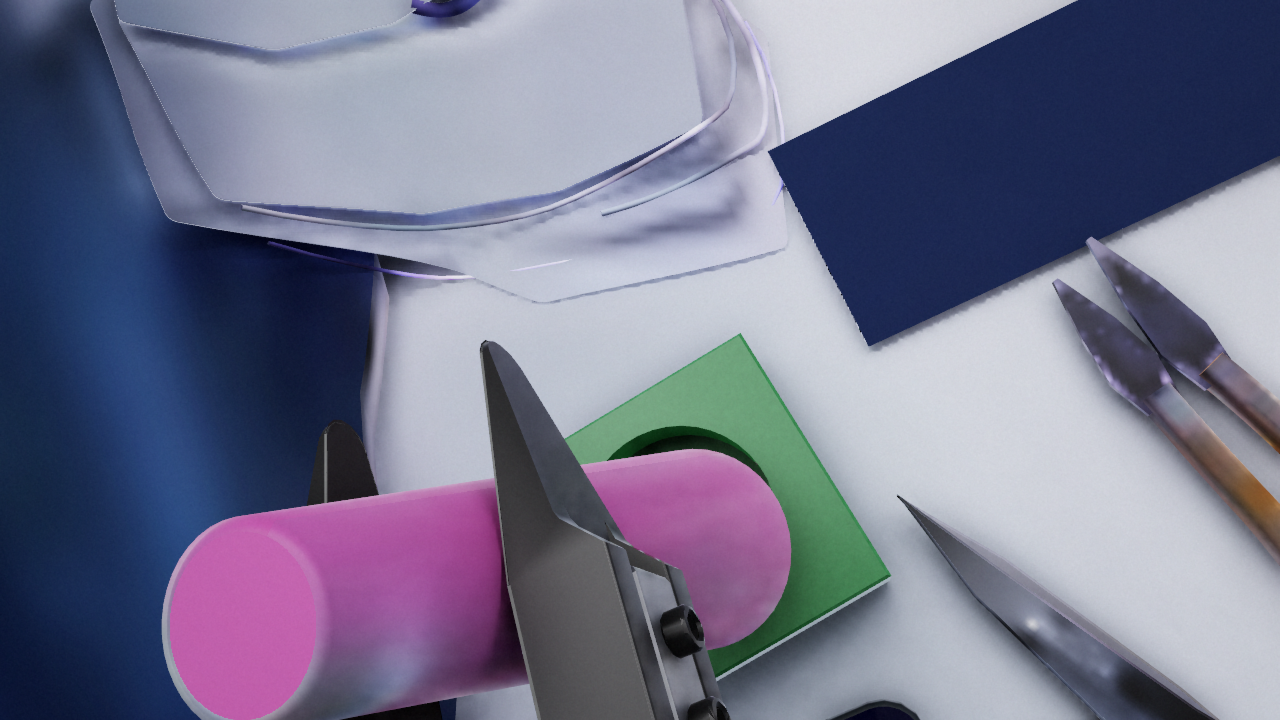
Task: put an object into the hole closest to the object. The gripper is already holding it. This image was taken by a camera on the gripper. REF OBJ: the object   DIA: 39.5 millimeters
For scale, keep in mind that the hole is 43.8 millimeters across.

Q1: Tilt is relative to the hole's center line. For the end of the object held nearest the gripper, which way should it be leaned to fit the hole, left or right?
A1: right

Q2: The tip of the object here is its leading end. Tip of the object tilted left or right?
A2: Right

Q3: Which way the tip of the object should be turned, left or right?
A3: It should be turned to the left.

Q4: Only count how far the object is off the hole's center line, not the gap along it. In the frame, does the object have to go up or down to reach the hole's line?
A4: It has to go up in the frame.

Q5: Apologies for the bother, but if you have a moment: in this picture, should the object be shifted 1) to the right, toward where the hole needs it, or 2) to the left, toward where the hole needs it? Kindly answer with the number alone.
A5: 2

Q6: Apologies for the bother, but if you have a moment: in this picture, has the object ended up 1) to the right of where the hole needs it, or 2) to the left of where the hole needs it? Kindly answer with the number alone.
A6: 1

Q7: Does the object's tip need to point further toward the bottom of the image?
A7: Yes

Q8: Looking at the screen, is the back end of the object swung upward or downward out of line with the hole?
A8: downward

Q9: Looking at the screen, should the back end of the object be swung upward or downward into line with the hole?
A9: upward
